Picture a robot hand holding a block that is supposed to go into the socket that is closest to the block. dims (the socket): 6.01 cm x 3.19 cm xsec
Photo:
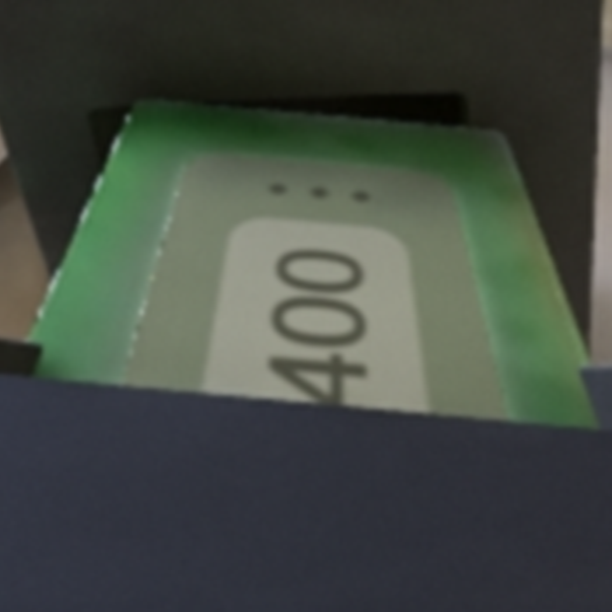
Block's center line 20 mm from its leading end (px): [309, 283]
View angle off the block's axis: 31°

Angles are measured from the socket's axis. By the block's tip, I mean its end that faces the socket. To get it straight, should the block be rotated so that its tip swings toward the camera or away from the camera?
Toward the camera
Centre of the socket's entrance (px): [284, 172]

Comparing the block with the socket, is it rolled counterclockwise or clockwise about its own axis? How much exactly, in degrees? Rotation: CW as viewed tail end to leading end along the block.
10° clockwise

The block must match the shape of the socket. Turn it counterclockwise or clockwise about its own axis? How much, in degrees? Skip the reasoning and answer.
10° counterclockwise
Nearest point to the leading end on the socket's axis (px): [282, 198]
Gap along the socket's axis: 0.005 m
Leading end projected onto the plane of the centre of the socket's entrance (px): [313, 174]
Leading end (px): [312, 200]
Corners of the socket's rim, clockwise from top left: [84, 107], [467, 90], [473, 233], [123, 244]

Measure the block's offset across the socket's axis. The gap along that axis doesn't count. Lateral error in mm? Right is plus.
5 mm

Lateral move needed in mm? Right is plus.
-5 mm
